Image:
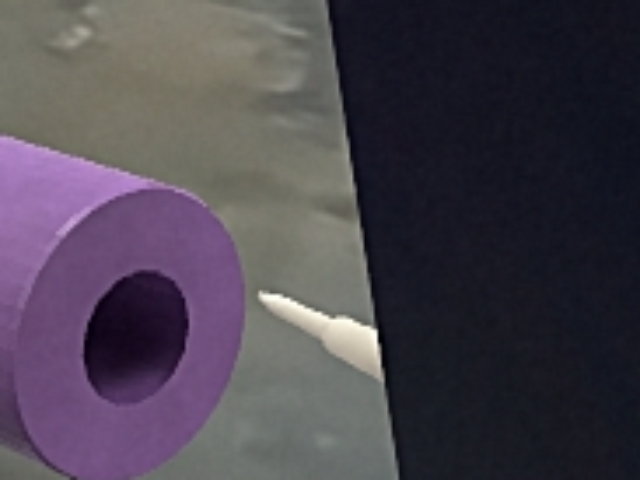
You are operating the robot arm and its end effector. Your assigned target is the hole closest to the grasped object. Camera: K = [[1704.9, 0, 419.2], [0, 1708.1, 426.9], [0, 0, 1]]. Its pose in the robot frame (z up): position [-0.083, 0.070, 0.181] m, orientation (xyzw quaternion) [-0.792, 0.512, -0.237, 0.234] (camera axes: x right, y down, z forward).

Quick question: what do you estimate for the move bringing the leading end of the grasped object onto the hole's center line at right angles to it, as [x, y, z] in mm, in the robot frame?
[-9.0, 2.7, -0.3]
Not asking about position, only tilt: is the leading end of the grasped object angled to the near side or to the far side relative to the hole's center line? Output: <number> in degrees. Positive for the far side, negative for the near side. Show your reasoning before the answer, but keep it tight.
If it were straight, the grasped object would be seen about 49° from end-on
It's seen about 45° from end-on
Its rear end leans 49 - 45 = 4° to the near side, so its leading end points to the far side
So: 4
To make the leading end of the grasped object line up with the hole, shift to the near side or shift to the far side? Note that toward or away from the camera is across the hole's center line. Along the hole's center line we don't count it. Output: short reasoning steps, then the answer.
Leading end at (260, 296), hole at (137, 338)
Gap along the axis ≈ 6.0 mm
Pushed straight in, it lands at (211, 279)
Its miss has a component of 50.4 px to the far side
Scale that way ≈ 8.09 px/mm
Offset = 50.4 / 8.09 = 6.2 mm
So: near side
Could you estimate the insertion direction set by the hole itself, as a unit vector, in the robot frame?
[0.27, 0.89, -0.37]
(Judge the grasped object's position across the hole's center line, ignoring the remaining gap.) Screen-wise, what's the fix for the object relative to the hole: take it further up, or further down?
Take it further down on the screen.
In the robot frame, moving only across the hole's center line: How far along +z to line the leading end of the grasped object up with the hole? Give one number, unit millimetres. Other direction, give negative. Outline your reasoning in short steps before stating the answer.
Move toward the bottom of the picture ≈ 7.0 mm, along [-0.77, -0.03, -0.64]
Move to the far side ≈ -6.2 mm, along [0.57, -0.46, -0.67]
z: 7.0 × -0.64 + -6.2 × -0.67 = -0.3 mm
So: -0.3
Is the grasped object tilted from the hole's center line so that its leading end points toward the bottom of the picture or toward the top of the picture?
up
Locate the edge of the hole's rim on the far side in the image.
(183, 353)
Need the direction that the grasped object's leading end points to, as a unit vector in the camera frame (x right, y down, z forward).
[-0.70, -0.37, 0.62]
